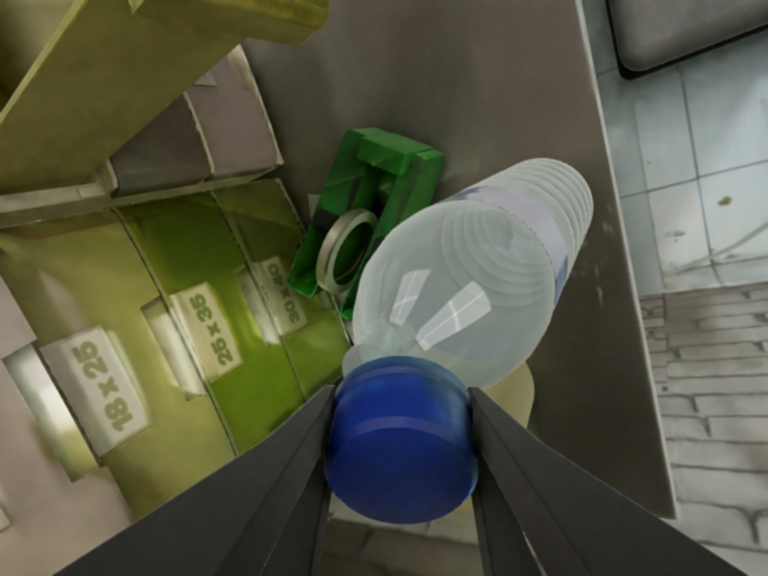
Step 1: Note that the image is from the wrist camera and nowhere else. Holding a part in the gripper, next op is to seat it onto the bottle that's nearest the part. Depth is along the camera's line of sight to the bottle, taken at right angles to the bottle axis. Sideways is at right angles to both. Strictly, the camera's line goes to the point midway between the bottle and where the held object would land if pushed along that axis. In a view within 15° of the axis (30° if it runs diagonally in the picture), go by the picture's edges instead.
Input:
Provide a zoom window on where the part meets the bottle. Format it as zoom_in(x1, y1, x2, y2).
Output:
zoom_in(250, 156, 670, 576)
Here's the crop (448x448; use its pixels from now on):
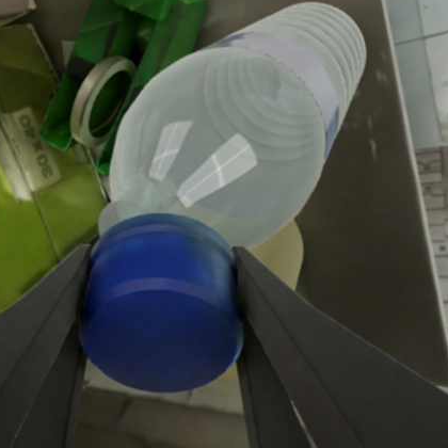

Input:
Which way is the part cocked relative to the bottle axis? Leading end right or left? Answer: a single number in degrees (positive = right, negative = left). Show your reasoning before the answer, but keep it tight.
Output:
Leading end at (162, 273)
20 mm back along its center line: (159, 345)
If it were straight, that would be at (117, 330)
The difference has a component of 41.5 px right
At about 5.12 px/mm, that's 41.5 / 5.12 = 8.1 mm
Its back end leans asin(8.1 / 20) = 24° that way, so its leading end points left
Answer: -24

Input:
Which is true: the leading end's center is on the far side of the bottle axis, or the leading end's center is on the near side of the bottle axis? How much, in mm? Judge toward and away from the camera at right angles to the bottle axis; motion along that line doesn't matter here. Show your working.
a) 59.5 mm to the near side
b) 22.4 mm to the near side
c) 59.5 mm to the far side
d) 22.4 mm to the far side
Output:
Leading end at (162, 273), bottle at (132, 238)
Gap along the axis ≈ 24.0 mm
Pushed straight on, it lands at (200, 223)
Its miss has a component of 56.1 px to the near side
Scale that way ≈ 2.51 px/mm
Offset = 56.1 / 2.51 = 22.4 mm
Answer: b
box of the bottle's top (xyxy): [97, 201, 169, 273]
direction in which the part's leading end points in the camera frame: [0.06, -0.46, 0.88]
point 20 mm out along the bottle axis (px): (96, 275)
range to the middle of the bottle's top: 14.6 cm
